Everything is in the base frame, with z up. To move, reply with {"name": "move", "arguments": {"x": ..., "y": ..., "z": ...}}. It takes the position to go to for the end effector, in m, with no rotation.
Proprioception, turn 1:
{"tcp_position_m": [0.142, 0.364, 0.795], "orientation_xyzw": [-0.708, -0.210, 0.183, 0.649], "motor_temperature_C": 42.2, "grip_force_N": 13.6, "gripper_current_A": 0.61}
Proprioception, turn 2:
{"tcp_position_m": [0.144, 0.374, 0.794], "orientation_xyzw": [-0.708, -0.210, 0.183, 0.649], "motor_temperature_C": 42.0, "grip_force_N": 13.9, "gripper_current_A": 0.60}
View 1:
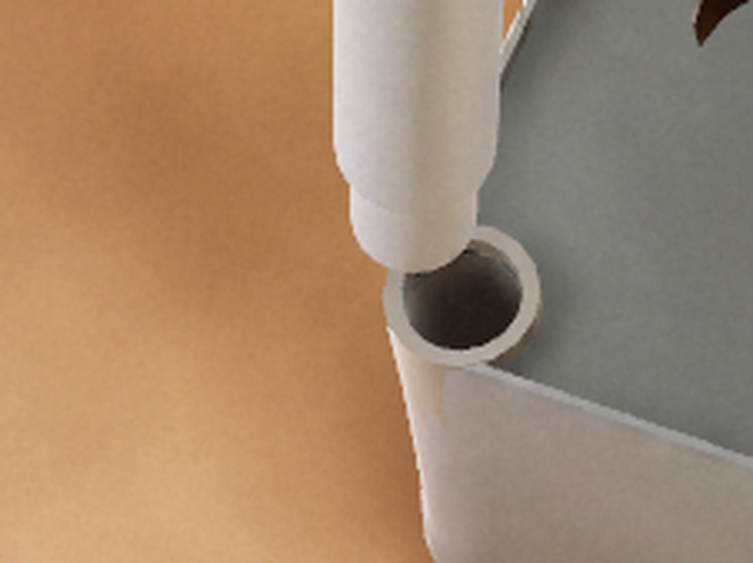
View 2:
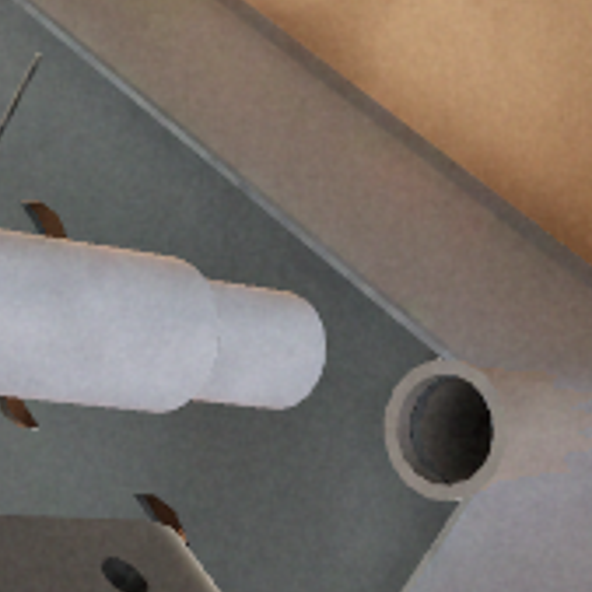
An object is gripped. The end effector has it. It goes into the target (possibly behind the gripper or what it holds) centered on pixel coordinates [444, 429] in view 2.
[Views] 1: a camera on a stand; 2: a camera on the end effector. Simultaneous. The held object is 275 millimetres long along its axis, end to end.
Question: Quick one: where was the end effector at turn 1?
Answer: [0.142, 0.364, 0.795]
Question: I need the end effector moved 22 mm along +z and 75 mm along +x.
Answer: {"name": "move", "arguments": {"x": 0.219, "y": 0.374, "z": 0.816}}
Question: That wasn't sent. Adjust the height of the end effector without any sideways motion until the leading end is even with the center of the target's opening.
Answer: {"name": "move", "arguments": {"x": 0.144, "y": 0.374, "z": 0.757}}
